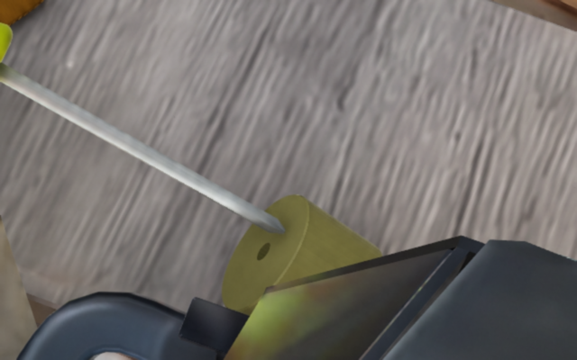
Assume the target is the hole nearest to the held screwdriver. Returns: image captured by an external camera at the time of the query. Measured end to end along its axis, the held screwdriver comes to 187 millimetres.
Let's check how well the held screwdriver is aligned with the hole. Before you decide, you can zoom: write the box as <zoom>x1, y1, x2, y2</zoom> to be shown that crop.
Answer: <zoom>180, 110, 360, 290</zoom>
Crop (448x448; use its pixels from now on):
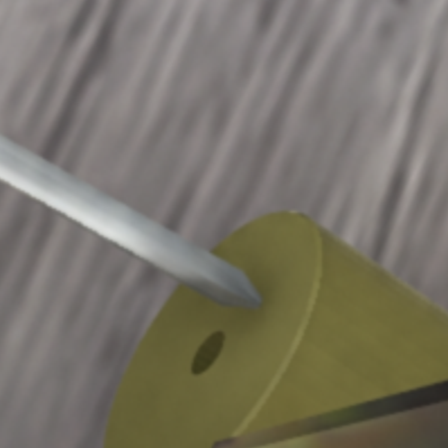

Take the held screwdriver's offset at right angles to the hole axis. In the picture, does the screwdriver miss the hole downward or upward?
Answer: It misses upward in the picture.

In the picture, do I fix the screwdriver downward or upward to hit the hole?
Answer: Fix it downward in the picture.

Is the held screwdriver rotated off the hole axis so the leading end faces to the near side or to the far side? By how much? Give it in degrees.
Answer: near side, 6 deg

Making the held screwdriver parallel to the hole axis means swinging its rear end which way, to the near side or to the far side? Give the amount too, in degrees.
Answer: near side, 6 deg

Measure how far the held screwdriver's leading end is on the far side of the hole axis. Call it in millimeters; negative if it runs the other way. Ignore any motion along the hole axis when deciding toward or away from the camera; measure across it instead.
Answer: -6.6

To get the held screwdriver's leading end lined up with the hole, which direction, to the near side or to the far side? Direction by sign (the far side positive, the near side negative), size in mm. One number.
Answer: 6.6

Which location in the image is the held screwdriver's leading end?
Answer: (259, 304)

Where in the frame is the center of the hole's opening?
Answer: (208, 352)

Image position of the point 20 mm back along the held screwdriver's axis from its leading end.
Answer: (119, 225)

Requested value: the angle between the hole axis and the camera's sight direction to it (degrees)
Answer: 67 deg

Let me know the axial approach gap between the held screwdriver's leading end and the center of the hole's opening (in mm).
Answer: 0.7 mm

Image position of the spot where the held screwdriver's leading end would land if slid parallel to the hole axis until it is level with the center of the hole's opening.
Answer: (264, 307)

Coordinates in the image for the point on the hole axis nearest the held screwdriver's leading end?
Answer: (203, 349)

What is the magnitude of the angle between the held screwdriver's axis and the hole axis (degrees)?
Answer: 8 deg
